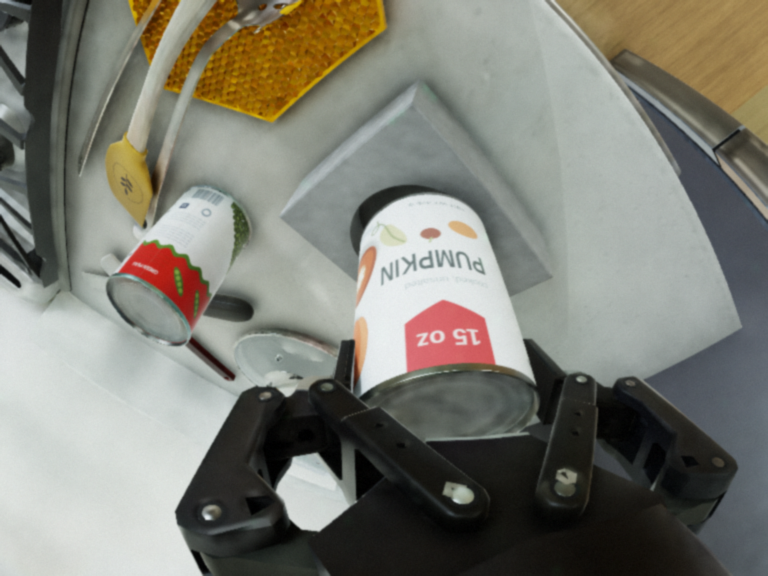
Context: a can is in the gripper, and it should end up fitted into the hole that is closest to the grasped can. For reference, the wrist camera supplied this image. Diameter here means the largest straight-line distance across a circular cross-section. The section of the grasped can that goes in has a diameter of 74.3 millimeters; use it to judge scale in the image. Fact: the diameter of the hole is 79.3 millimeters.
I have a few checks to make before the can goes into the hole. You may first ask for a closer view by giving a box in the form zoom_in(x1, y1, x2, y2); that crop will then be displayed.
zoom_in(190, 50, 650, 510)
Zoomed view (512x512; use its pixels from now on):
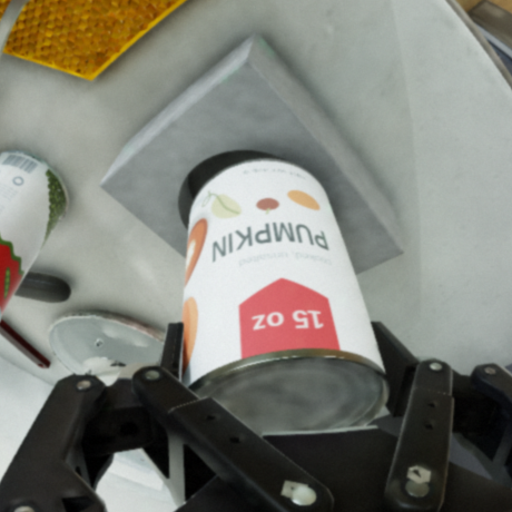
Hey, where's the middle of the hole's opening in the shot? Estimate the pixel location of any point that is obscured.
(247, 211)
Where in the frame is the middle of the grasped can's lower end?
(259, 219)
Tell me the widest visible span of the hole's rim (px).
142 px
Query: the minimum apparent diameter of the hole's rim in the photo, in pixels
111 px
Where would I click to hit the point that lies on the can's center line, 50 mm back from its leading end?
(269, 287)
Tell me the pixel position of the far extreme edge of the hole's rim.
(240, 261)
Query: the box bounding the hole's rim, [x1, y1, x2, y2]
[178, 150, 319, 262]
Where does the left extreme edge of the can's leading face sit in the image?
(188, 215)
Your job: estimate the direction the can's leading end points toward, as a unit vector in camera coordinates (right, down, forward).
[-0.01, -0.68, 0.74]
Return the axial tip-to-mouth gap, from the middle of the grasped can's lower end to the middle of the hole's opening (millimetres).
10.8 mm
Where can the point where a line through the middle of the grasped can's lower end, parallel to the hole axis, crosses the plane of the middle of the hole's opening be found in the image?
(261, 206)
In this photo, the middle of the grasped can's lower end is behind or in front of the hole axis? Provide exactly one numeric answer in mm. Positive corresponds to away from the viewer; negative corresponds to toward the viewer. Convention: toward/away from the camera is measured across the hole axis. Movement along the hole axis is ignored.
-5.0
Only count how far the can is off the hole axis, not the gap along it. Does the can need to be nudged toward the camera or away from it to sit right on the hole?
Away from it
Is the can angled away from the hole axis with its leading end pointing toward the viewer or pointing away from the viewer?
Away
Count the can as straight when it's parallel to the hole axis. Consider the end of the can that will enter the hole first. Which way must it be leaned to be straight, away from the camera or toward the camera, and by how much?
Toward the camera, 4°
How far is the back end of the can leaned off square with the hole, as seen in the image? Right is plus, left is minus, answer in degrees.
10°
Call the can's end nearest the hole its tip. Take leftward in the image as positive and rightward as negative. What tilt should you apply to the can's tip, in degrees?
-10°
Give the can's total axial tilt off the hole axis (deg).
11°
